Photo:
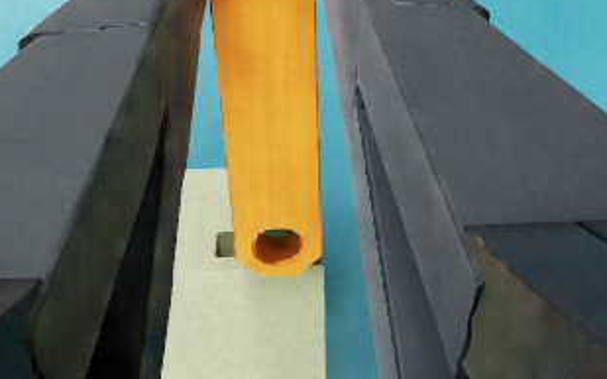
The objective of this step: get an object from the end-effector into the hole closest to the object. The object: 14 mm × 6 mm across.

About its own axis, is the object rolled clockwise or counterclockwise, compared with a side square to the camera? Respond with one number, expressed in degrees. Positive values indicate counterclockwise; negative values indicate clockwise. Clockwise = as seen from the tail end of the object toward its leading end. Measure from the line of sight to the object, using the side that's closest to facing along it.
-3
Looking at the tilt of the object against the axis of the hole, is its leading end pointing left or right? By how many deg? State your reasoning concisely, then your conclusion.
Leading end at (280, 262)
30 mm back along its center line: (271, 122)
If it were straight, that would be at (274, 107)
The difference has a component of 3.9 px left
At about 6.58 px/mm, that's 3.9 / 6.58 = 0.6 mm
Its tail end leans asin(0.6 / 30) = 1° that way, so its leading end points right
Answer: 1° right
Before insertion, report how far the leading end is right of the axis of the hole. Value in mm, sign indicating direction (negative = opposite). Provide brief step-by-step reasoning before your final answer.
Leading end at (280, 262), hole at (256, 242)
Gap along the axis ≈ 2.1 mm
Pushed straight in, it lands at (280, 272)
Its miss has a component of 22.5 px right
Scale that way ≈ 5.74 px/mm
Offset = 22.5 / 5.74 = 3.9 mm
Answer: 3.9
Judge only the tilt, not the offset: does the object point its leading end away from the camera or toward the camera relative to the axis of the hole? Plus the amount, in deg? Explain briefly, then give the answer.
Leading end at (280, 262)
30 mm back along its center line: (271, 122)
If it were straight, that would be at (274, 107)
The difference has a component of 13.0 px toward the camera
At about 3.42 px/mm, that's 13.0 / 3.42 = 3.8 mm
Its tail end leans asin(3.8 / 30) = 7° that way, so its leading end points away from the camera
Answer: 7° away
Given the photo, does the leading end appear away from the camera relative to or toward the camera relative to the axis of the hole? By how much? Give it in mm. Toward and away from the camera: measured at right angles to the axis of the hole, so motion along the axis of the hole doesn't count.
7.8 mm toward
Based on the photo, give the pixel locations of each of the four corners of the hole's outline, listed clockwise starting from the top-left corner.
(217, 232), (297, 228), (297, 253), (214, 257)
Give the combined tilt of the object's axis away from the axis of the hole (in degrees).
7
